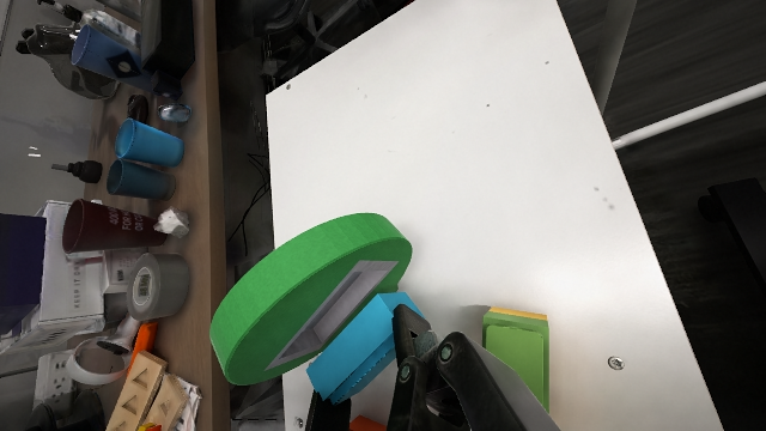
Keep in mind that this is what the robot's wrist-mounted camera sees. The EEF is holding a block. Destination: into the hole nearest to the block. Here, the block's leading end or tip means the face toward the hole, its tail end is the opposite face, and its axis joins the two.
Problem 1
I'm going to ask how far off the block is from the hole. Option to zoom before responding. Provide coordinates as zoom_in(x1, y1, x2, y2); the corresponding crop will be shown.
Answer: zoom_in(250, 190, 450, 390)
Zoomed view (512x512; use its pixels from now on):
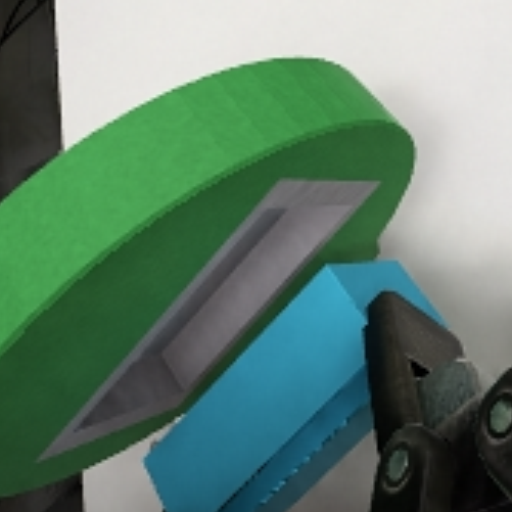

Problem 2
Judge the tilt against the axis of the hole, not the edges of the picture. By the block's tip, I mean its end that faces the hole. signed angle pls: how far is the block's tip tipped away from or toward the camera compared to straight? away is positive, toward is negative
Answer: +3.1°

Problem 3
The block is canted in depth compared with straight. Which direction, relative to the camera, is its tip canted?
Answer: Away from the camera

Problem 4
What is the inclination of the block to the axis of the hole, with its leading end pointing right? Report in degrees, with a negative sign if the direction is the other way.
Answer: +3.2

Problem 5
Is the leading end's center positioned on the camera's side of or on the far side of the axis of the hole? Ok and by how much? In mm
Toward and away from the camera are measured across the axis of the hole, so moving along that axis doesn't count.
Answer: Can't tell exactly from this view: somewhere between 0 mm and 10 mm to the far side. A closer look or another angle would help.

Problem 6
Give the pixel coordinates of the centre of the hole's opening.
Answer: [219, 313]

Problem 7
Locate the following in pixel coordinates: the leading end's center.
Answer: [274, 356]

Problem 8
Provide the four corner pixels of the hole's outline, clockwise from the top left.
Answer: [266, 208], [353, 204], [184, 391], [71, 433]

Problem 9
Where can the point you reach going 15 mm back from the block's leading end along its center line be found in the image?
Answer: [310, 415]

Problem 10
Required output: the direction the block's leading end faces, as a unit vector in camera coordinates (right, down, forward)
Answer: [-0.57, -0.65, 0.51]

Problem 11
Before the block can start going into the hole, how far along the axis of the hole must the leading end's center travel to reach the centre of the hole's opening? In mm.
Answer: 14 mm

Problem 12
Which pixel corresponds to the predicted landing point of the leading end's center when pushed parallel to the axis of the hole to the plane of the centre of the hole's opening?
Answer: [239, 306]
